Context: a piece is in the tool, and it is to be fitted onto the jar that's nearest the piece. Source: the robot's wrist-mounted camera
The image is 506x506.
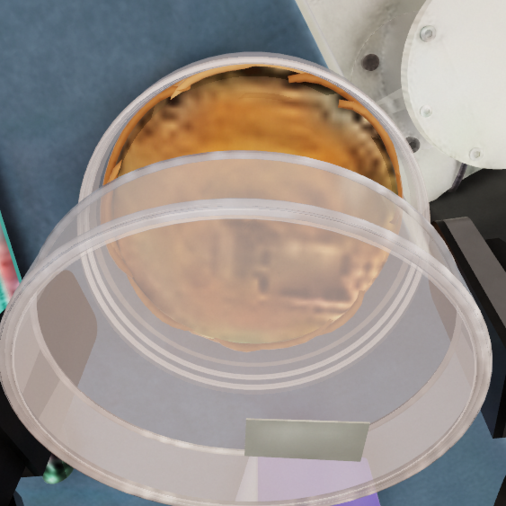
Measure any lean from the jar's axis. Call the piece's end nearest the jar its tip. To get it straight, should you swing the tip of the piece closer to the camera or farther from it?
farther
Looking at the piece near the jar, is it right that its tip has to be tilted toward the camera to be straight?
No
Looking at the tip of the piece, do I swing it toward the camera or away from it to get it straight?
Away
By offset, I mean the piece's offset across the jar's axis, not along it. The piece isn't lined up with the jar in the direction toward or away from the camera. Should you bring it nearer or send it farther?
Nearer
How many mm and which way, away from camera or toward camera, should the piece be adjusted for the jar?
13.3 mm toward the camera.
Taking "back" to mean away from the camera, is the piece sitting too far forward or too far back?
too far back
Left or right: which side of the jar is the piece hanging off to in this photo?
left
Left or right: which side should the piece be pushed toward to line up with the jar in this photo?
right
